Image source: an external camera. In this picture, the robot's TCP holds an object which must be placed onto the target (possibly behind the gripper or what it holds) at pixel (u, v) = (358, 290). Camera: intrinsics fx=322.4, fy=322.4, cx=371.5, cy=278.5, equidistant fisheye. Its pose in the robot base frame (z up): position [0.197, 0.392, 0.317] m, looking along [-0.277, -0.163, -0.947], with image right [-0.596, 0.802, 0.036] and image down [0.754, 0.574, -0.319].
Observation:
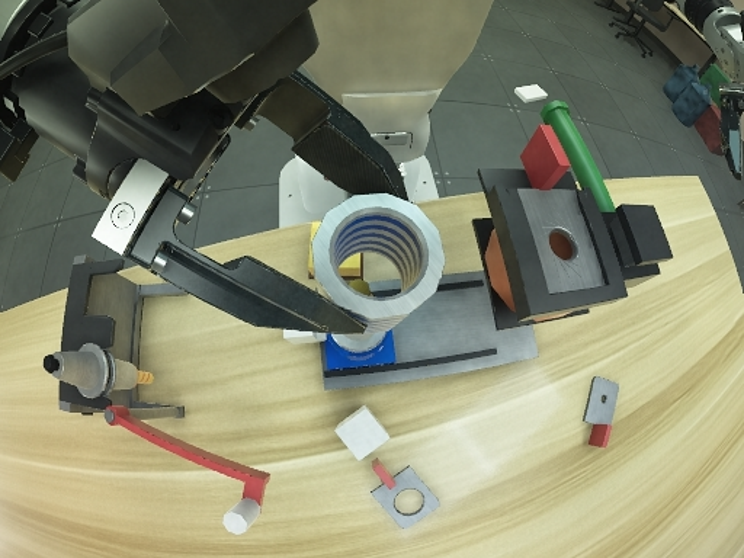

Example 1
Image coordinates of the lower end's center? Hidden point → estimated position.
(368, 284)
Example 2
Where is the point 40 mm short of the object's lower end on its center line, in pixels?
(378, 255)
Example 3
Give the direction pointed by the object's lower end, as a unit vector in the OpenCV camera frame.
[-0.10, 0.28, 0.95]
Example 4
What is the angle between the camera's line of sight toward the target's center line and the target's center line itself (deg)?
17°
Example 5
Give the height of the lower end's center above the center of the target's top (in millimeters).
6.4 mm
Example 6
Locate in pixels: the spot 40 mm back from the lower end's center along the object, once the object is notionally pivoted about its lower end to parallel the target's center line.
(370, 250)
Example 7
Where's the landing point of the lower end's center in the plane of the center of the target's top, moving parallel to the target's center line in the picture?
(367, 288)
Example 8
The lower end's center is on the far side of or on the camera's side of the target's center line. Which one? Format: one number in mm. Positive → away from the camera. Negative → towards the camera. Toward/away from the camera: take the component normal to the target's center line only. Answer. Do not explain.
0.9
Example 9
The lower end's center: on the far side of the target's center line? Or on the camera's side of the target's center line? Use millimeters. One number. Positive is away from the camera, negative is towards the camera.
0.9
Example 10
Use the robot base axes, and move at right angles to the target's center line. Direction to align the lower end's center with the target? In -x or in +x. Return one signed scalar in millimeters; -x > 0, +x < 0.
-3.4
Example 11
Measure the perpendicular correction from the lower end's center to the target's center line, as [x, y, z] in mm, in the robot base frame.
[3.4, -3.4, 0.0]
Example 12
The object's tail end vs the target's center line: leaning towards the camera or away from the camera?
towards
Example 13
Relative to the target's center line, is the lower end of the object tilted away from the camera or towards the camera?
away
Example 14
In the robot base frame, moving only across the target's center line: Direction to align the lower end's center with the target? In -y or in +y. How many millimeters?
-y, 3.4 mm
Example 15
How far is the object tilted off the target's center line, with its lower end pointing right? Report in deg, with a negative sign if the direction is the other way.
-4
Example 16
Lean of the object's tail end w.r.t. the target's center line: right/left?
right
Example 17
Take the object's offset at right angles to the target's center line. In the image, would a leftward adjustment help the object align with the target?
Yes
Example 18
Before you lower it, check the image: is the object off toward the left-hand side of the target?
No
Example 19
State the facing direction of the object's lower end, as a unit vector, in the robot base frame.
[0.01, -0.08, -1.00]
